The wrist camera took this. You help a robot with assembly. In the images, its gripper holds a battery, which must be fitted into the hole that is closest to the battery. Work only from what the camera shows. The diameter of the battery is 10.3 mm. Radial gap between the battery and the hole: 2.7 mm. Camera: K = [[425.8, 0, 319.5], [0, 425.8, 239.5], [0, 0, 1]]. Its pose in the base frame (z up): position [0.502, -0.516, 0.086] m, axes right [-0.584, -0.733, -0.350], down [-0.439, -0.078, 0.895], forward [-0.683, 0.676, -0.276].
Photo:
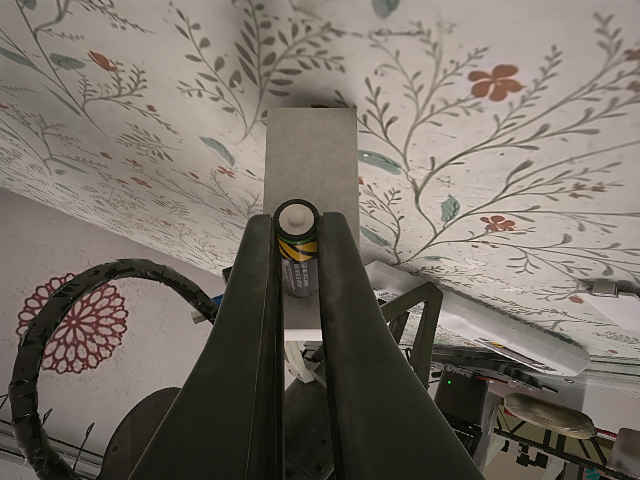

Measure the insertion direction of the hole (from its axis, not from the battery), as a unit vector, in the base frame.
[-0.78, 0.62, 0.00]

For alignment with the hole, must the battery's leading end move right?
No

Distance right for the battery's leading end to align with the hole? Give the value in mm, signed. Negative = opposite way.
-1.3

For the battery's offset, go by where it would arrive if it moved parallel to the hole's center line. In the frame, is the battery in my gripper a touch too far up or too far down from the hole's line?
down

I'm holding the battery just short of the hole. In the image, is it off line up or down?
down

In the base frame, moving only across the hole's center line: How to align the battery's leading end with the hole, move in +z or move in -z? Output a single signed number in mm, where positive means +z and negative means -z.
-2.0

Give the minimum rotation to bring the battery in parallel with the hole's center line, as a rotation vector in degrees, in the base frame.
[-3, -4, -2]
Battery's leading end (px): [303, 280]
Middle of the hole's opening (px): [299, 273]
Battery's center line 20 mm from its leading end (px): [301, 257]
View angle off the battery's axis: 18°

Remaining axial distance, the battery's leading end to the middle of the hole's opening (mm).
Hard to tell from nearly end-on: about 0 to 11 mm. A look from the side would help.
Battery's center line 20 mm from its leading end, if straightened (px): [300, 265]
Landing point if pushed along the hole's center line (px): [303, 281]
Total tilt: 6°
